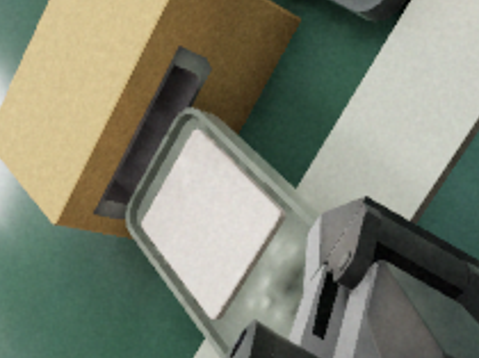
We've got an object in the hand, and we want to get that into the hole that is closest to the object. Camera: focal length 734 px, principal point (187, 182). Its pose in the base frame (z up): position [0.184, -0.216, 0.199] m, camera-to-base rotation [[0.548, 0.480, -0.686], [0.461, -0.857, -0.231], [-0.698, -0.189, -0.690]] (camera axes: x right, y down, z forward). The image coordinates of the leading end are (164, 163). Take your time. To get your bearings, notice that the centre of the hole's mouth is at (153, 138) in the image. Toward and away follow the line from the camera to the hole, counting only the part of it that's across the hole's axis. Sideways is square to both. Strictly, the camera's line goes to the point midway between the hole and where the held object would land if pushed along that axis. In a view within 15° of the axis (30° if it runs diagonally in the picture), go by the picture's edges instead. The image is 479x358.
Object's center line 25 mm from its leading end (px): (198, 203)
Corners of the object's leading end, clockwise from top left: (179, 109), (203, 117), (149, 213), (124, 208)
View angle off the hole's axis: 43°
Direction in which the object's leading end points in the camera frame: [-0.48, -0.53, 0.70]
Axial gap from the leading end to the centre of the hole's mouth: 1.5 mm
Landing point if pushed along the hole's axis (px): (161, 161)
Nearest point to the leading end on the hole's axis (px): (156, 140)
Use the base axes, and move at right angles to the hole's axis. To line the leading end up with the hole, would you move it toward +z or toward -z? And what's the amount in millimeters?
+z, 8.3 mm
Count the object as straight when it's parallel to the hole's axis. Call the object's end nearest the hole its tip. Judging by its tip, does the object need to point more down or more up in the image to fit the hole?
down
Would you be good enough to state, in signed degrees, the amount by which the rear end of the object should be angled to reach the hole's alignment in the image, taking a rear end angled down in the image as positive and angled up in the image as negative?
-5°
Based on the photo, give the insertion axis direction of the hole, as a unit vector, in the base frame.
[-1.00, 0.00, 0.00]
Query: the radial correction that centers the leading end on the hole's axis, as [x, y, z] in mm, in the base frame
[0.0, 7.2, 8.3]
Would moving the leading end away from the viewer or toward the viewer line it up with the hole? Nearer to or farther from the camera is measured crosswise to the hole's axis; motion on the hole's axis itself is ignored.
Toward
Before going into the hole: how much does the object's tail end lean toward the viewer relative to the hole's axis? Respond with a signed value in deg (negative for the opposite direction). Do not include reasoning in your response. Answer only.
1
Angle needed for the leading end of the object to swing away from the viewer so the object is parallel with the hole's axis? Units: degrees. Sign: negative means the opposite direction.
-1
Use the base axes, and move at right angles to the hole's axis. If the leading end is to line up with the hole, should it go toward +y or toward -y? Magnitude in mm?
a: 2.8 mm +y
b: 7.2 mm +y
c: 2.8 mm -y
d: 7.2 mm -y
b
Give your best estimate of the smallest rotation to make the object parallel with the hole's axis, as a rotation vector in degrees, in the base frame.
[0, 3, 4]
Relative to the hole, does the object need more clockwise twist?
Yes.
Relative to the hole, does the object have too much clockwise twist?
No.
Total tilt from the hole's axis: 5°
